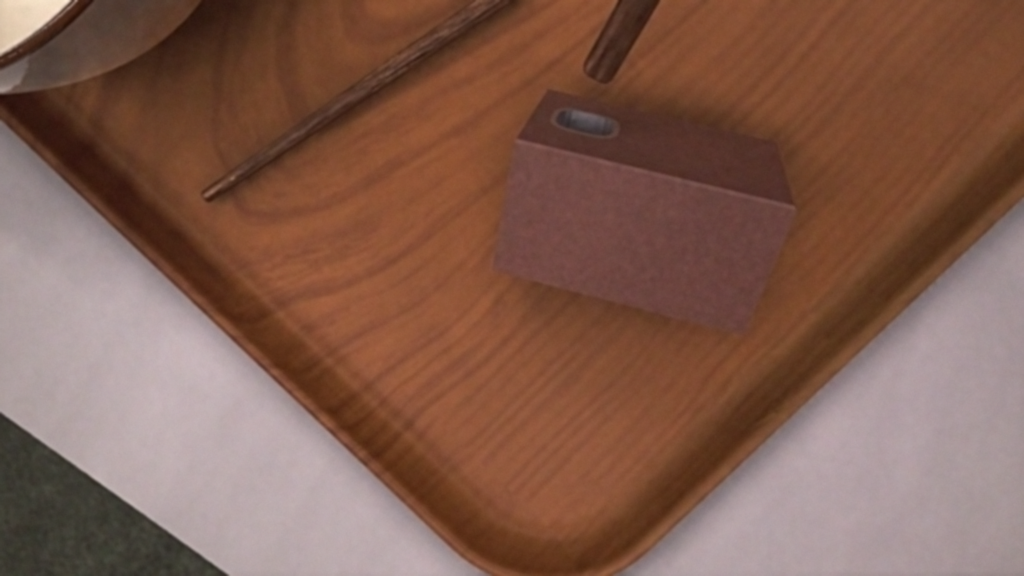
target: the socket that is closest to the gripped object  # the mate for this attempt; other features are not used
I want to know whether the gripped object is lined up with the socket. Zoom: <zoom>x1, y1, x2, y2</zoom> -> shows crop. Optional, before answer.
<zoom>430, 0, 660, 230</zoom>
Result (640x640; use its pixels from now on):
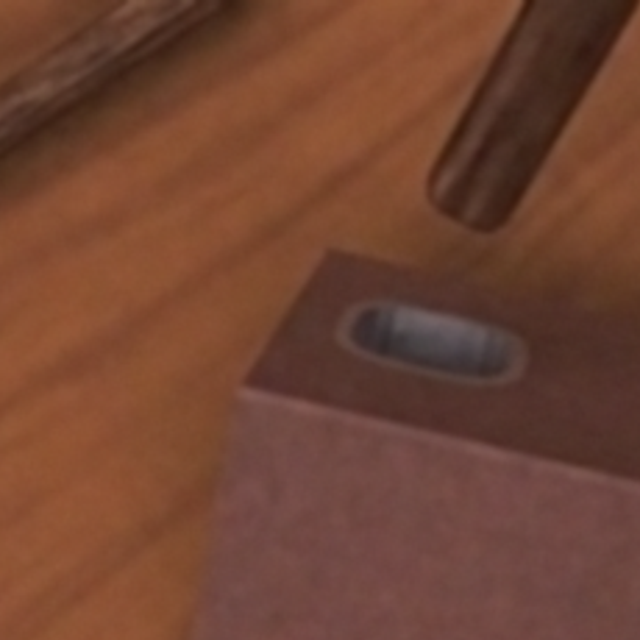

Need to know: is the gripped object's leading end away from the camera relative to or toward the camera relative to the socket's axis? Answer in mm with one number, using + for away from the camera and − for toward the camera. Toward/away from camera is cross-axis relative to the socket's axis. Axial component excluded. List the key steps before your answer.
Leading end at (464, 203), socket at (432, 341)
Gap along the axis ≈ 11.0 mm
Pushed straight in, it lands at (428, 362)
Its miss has a component of 21.9 px toward the camera
Scale that way ≈ 4.92 px/mm
Offset = 21.9 / 4.92 = 4.5 mm
Answer: -4.5

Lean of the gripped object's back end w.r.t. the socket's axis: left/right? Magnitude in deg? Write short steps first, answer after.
Leading end at (464, 203)
10 mm back along its center line: (539, 73)
If it were straight, that would be at (500, 45)
The difference has a component of 43.9 px right
At about 16.21 px/mm, that's 43.9 / 16.21 = 2.7 mm
Its back end leans asin(2.7 / 10) = 16° that way, so its leading end points left
Answer: Right, 16°

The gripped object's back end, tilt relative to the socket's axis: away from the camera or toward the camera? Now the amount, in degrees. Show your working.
If it were straight, the gripped object would be seen about 75° from end-on
It's seen about 61° from end-on
Its back end leans 75 - 61 = 14° toward the camera, so its leading end points away from the camera
Answer: Toward, 14°

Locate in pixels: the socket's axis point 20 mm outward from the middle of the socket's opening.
(500, 46)
